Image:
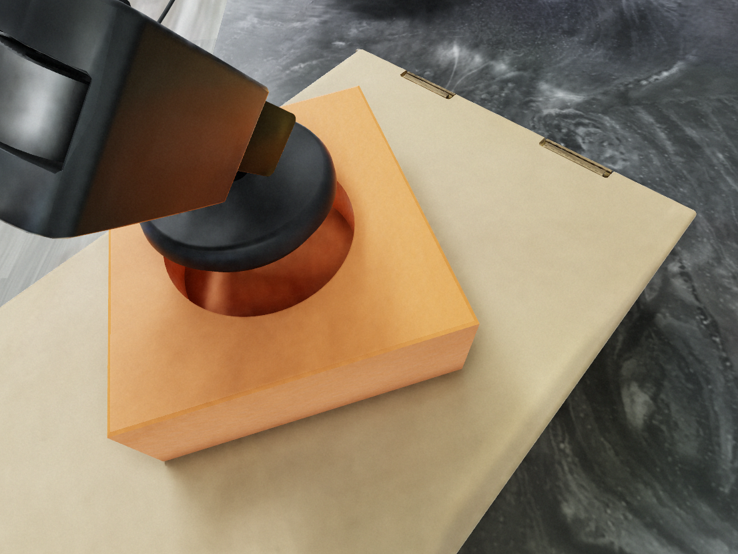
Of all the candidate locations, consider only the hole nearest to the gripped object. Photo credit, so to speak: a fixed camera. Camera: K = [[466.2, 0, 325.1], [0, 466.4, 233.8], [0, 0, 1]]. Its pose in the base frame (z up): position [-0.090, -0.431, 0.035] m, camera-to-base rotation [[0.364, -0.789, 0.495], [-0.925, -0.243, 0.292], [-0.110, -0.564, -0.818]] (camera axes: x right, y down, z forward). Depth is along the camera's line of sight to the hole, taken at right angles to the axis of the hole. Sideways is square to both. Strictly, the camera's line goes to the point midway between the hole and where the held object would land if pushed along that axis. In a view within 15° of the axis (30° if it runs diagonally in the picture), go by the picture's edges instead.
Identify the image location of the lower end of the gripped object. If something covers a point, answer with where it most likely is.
(242, 201)
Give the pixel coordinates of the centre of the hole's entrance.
(258, 227)
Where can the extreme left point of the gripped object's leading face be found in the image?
(159, 230)
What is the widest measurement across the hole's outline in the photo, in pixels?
196 px
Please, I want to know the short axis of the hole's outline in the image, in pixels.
154 px
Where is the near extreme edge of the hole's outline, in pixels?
(290, 307)
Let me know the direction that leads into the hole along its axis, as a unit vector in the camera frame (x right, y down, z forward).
[0.11, 0.56, 0.82]
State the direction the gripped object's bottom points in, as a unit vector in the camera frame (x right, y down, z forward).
[0.09, 0.61, 0.78]
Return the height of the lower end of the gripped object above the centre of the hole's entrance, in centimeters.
0.69 cm
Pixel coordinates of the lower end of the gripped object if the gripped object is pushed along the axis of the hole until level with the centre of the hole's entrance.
(246, 211)
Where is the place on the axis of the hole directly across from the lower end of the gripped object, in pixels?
(253, 217)
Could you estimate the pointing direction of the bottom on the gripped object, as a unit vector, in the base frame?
[-0.06, 0.00, -1.00]
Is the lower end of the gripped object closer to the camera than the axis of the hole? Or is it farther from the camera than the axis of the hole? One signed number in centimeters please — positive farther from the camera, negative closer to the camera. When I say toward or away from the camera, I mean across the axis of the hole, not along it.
0.98
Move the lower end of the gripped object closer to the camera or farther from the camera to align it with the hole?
Closer
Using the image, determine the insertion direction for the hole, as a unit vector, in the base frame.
[0.00, 0.00, -1.00]
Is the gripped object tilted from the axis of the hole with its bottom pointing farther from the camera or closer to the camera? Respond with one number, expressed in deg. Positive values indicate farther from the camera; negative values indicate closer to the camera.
-3
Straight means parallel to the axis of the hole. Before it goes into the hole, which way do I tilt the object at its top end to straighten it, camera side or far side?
Camera side
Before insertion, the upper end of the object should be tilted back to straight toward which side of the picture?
Left
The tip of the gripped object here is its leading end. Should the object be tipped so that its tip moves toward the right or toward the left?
Its tip should move toward the right.
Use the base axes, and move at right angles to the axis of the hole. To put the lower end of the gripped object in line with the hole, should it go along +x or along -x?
-x
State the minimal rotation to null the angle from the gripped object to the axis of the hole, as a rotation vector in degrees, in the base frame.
[0, -4, 0]
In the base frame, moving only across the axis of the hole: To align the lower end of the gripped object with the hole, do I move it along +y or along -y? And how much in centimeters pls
-y, 0.80 cm
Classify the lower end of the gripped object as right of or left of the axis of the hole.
Left
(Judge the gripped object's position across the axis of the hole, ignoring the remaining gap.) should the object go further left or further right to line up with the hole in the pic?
further right
